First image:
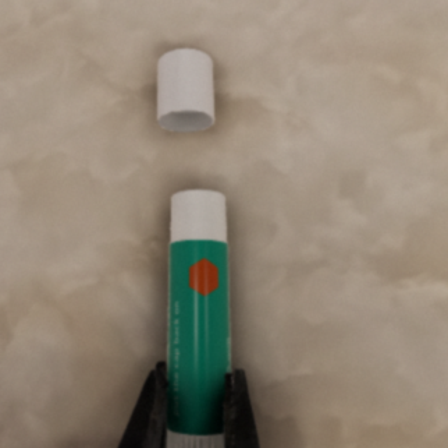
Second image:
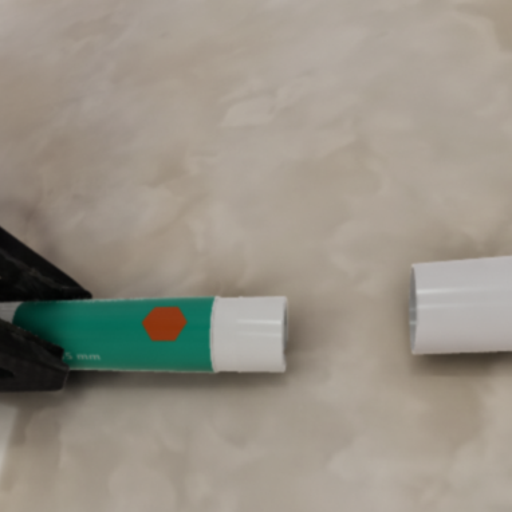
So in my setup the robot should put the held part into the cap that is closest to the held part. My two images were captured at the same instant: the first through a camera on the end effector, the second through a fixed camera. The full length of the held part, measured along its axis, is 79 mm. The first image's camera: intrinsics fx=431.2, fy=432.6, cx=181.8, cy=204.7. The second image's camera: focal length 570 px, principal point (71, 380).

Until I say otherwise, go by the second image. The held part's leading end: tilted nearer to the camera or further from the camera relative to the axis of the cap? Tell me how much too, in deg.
Further, 3°

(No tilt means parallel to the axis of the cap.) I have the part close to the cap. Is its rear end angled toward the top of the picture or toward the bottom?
Top

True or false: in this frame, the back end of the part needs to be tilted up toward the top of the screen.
False

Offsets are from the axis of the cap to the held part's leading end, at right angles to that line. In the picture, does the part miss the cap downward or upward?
It misses downward in the picture.

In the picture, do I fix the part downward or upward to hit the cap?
Fix it upward in the picture.
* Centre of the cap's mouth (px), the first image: (185, 121)
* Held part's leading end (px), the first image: (198, 197)
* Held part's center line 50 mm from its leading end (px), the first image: (199, 357)
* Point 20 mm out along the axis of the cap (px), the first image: (186, 179)
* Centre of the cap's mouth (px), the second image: (412, 309)
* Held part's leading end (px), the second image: (285, 334)
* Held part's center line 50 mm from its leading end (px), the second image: (89, 334)
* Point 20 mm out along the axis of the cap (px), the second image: (312, 315)
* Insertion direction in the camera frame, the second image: [0.89, -0.01, -0.45]
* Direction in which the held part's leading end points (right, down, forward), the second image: [0.92, 0.03, -0.40]
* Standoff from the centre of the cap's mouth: 25.8 mm
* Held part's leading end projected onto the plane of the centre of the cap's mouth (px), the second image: (412, 328)
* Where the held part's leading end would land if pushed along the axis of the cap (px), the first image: (196, 123)
